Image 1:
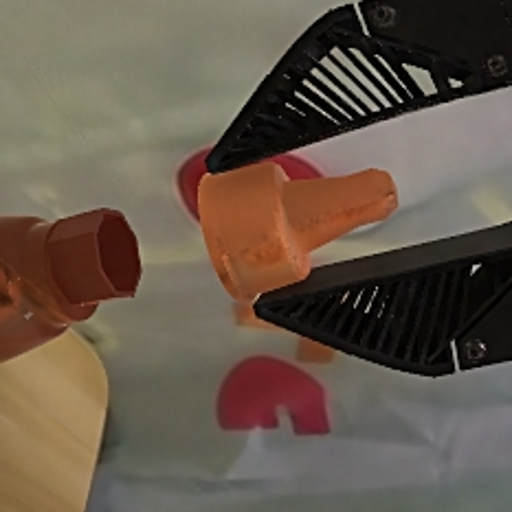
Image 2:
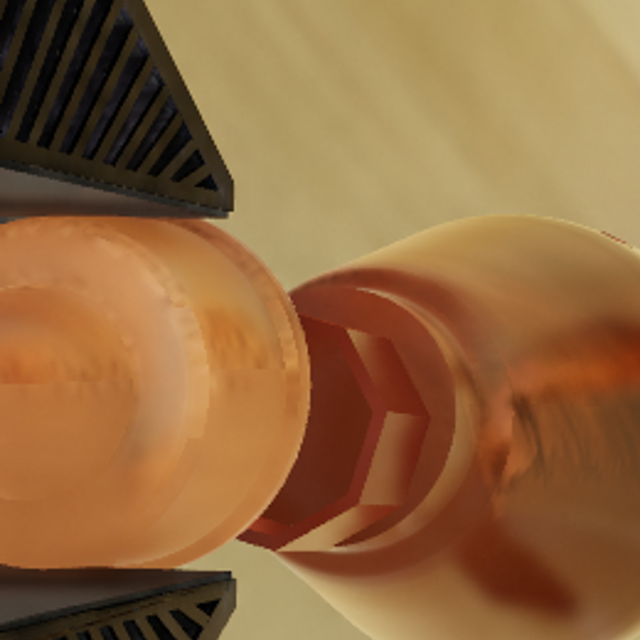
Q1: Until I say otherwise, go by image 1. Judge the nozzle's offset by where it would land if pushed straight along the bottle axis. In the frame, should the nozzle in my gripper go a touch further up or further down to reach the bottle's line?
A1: up

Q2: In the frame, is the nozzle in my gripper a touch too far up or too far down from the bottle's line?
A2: down

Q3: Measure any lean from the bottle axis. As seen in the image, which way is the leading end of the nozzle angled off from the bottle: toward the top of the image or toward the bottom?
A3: bottom

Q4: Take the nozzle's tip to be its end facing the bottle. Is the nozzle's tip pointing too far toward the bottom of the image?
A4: Yes
